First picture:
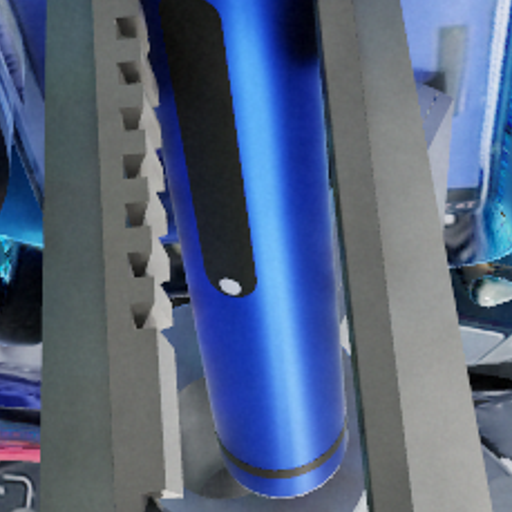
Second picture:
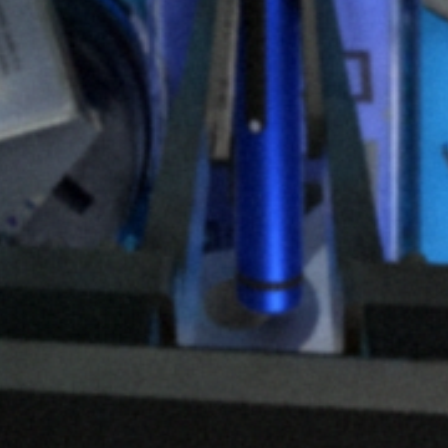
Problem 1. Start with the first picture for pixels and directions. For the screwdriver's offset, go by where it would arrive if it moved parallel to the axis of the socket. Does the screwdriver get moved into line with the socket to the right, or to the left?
left

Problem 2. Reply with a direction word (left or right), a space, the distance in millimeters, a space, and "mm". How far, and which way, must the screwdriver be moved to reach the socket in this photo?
left 7.1 mm

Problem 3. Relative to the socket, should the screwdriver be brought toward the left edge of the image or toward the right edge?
It should be brought toward the left edge.

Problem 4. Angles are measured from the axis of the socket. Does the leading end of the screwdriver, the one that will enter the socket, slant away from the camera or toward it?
toward

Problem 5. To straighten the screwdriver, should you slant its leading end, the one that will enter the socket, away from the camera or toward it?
away

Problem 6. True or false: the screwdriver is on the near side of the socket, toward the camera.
True

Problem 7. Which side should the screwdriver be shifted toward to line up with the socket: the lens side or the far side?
the far side
